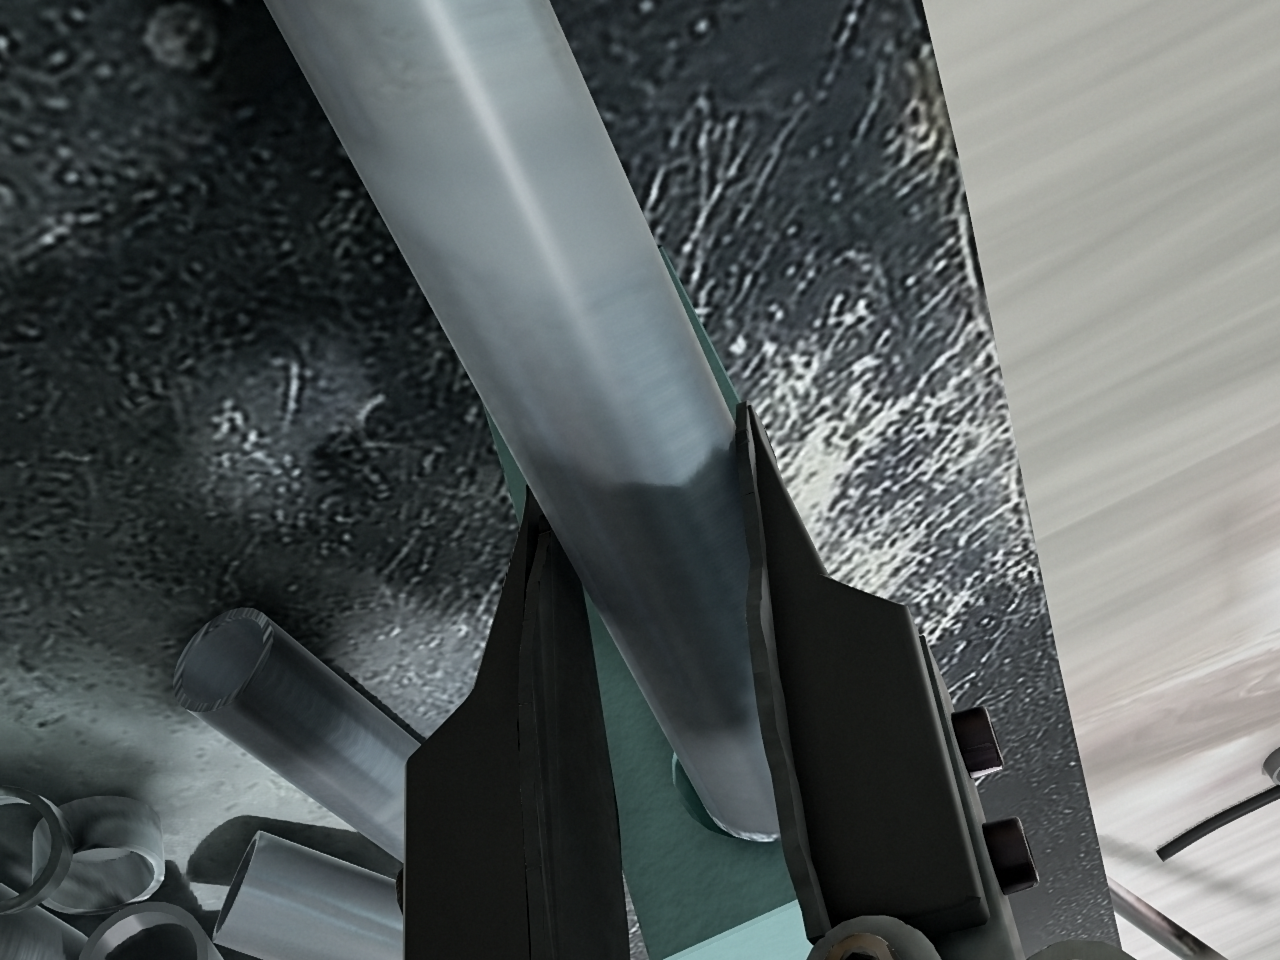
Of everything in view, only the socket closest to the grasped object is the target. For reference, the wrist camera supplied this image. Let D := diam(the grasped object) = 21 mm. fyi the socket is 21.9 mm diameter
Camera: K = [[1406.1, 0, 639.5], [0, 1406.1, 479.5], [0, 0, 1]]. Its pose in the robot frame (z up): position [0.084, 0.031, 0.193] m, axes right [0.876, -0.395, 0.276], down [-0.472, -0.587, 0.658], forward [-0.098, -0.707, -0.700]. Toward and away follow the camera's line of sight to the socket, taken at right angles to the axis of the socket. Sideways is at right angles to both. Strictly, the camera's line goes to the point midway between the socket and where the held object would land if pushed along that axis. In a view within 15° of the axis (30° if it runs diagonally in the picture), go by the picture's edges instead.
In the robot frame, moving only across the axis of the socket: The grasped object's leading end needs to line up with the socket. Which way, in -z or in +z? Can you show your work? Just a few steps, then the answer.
Move right ≈ -2.1 mm, along [0.99, -0.06, -0.10]
Move away from the camera ≈ 5.6 mm, along [-0.10, 0.01, -0.99]
z: -2.1 × -0.1 + 5.6 × -0.99 = -5.3 mm
Answer: -z
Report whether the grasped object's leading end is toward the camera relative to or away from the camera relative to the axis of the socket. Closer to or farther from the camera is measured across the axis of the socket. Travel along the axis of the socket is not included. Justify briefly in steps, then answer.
Leading end at [787, 768], socket at [758, 754]
Gap along the axis ≈ 2.9 mm
Pushed straight in, it lands at [793, 780]
Its miss has a component of 40.5 px toward the camera
Scale that way ≈ 7.27 px/mm
Offset = 40.5 / 7.27 = 5.6 mm
Answer: toward
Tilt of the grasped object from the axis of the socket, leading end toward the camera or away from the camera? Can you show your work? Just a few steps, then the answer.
Leading end at [787, 768]
50 mm back along its center line: [620, 429]
If it were straight, that would be at [642, 512]
The difference has a component of 95.3 px away from the camera
At about 7.41 px/mm, that's 95.3 / 7.41 = 12.9 mm
Its back end leans asin(12.9 / 50) = 15° that way, so its leading end points toward the camera
Answer: toward
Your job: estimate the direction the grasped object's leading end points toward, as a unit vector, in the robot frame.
[-0.08, -0.96, 0.26]
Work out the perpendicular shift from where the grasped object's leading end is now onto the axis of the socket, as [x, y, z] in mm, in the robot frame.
[-2.7, 0.2, -5.3]
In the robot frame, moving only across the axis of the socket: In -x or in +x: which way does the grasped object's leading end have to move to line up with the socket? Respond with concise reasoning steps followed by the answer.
Move right ≈ -2.1 mm, along [0.99, -0.06, -0.10]
Move away from the camera ≈ 5.6 mm, along [-0.10, 0.01, -0.99]
x: -2.1 × 0.99 + 5.6 × -0.1 = -2.6 mm
Answer: -x
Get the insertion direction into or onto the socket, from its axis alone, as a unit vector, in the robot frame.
[-0.06, -1.00, 0.00]
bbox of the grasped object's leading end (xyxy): [702, 701, 874, 841]
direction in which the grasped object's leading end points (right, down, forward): [0.38, 0.77, 0.51]
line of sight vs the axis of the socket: 33°
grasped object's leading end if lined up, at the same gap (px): [751, 742]
